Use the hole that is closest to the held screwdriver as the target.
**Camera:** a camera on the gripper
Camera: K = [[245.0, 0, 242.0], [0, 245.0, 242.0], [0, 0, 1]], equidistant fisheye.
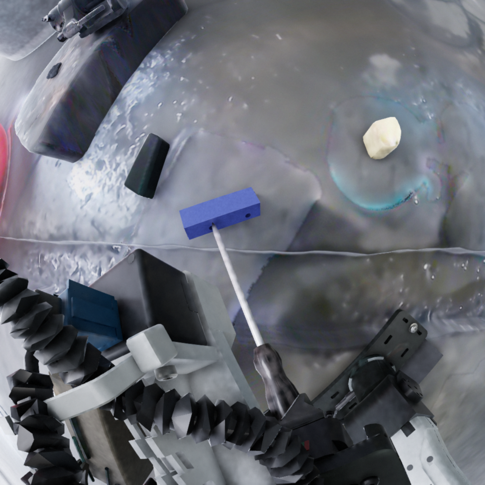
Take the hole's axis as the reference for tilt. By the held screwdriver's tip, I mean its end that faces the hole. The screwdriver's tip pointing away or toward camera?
away
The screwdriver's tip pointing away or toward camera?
away
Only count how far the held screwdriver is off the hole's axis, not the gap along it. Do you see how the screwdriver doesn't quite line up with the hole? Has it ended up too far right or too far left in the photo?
It's ended up too far right.
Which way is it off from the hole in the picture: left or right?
Right
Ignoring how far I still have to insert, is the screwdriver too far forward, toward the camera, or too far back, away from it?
It's too far forward.
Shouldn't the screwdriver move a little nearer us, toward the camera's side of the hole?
No
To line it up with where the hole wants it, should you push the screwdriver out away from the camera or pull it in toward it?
Push out
